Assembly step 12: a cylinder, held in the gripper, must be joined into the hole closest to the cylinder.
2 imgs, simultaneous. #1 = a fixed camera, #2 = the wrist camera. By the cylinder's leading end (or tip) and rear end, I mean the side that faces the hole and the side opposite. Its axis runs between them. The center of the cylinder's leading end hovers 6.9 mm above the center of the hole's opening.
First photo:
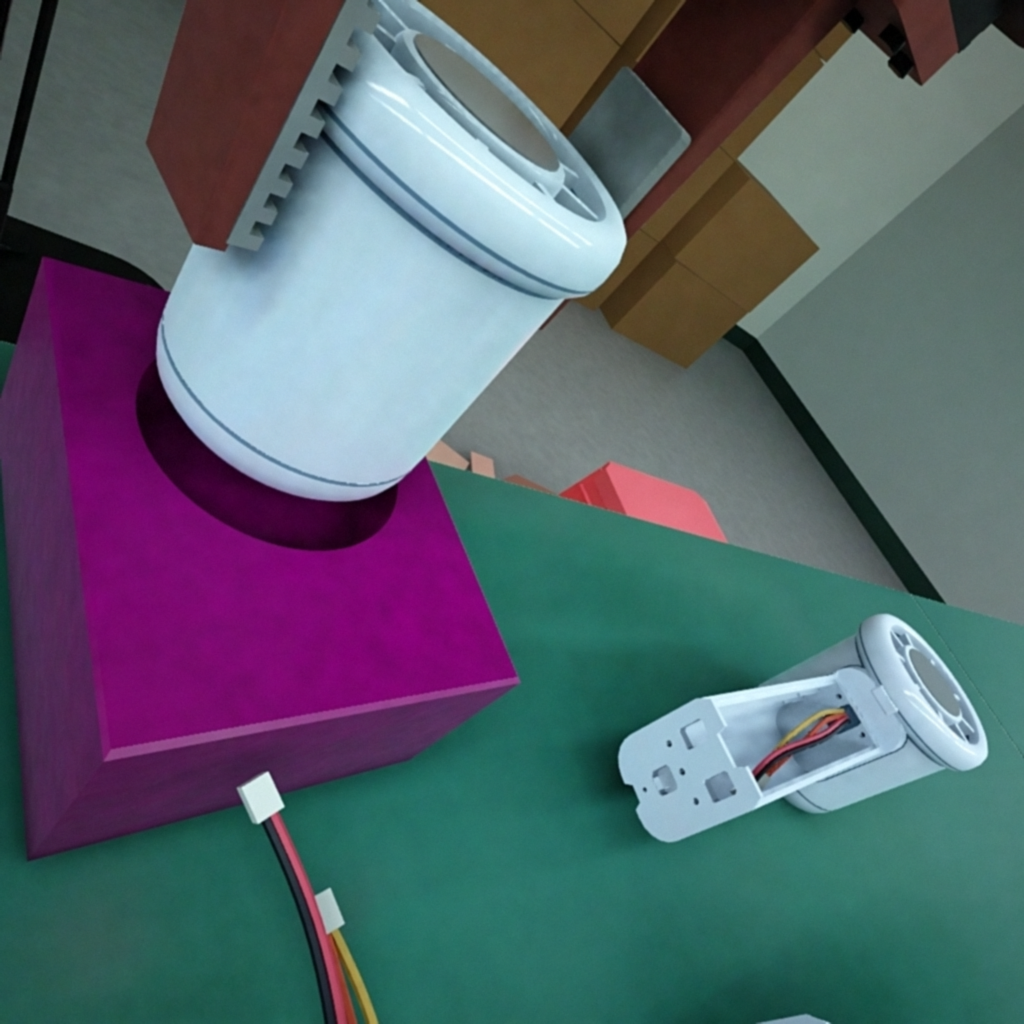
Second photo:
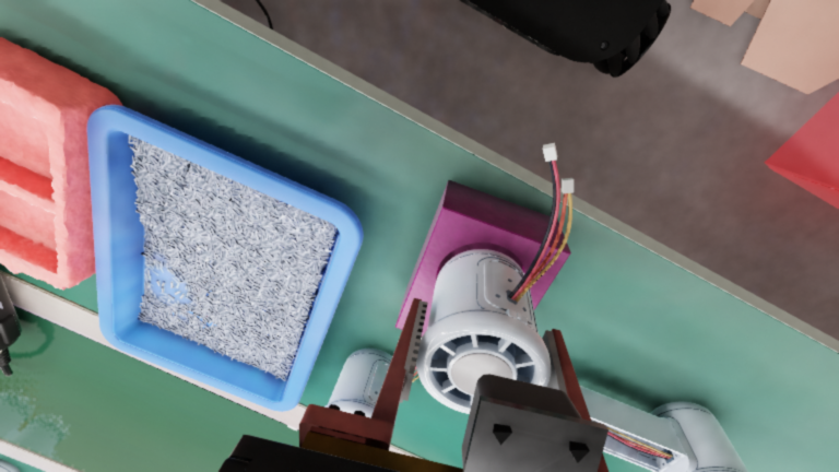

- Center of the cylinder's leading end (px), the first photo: [291, 403]
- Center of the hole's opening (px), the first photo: [282, 437]
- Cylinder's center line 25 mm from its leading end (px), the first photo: [355, 307]
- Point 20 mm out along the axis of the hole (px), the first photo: [329, 367]
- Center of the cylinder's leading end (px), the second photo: [481, 284]
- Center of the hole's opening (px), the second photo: [480, 281]
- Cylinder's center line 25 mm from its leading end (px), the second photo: [481, 313]
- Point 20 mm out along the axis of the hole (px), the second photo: [480, 303]
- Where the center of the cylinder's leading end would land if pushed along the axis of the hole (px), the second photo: [481, 277]
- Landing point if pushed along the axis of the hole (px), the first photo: [275, 426]
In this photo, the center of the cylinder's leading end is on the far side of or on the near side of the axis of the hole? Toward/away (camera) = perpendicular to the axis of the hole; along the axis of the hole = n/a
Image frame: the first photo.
Far side
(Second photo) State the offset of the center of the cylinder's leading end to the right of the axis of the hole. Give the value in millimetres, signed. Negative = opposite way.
0.4
